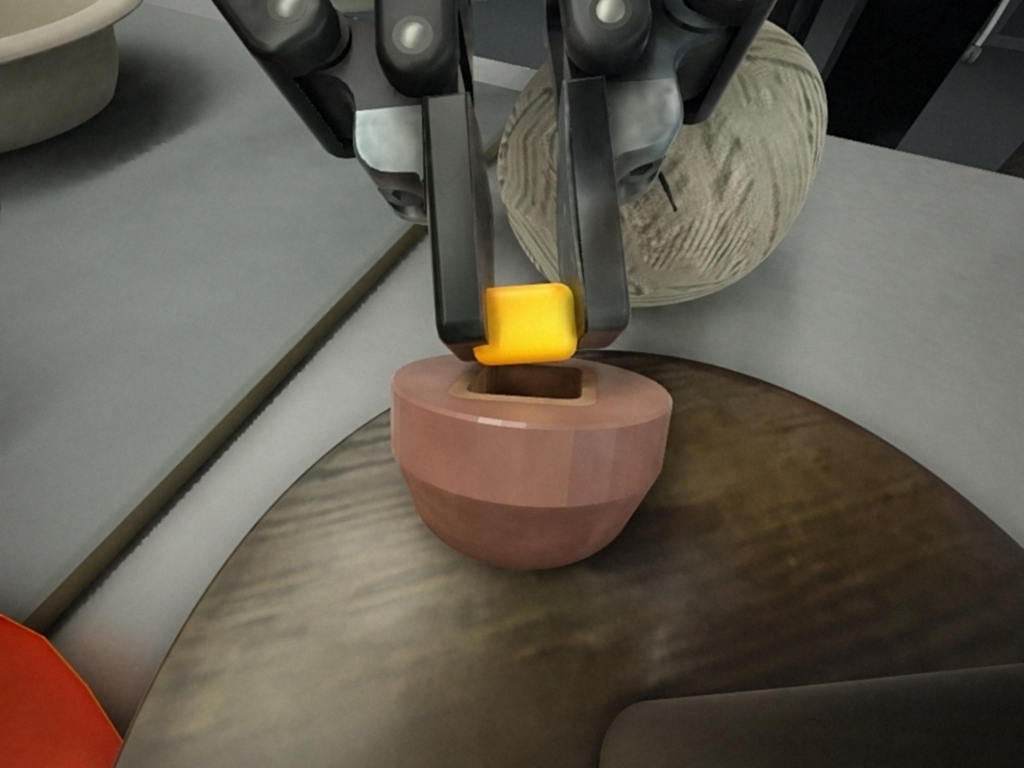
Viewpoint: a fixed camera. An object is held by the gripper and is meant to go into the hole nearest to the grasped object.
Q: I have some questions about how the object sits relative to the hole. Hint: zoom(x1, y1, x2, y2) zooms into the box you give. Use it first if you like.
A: zoom(380, 240, 610, 470)
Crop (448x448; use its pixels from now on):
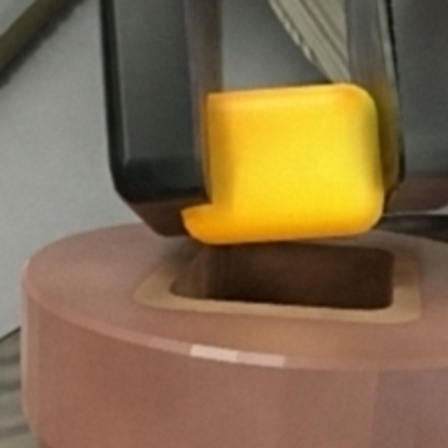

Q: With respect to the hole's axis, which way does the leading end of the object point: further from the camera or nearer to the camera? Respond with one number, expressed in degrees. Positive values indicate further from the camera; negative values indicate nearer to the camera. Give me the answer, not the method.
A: -4.7

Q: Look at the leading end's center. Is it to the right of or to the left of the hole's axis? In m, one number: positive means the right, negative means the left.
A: 0.000

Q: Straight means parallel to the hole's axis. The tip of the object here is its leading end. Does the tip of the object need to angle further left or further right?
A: Further left

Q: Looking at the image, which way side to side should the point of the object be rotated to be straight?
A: Left
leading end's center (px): (297, 230)
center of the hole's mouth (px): (293, 269)
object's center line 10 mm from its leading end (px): (288, 116)
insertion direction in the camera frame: [-0.06, 0.96, 0.26]
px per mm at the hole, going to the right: 11.1
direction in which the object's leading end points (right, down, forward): [0.09, 0.98, 0.17]
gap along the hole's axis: 0.004 m
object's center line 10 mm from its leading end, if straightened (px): (306, 116)
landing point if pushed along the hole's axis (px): (294, 269)
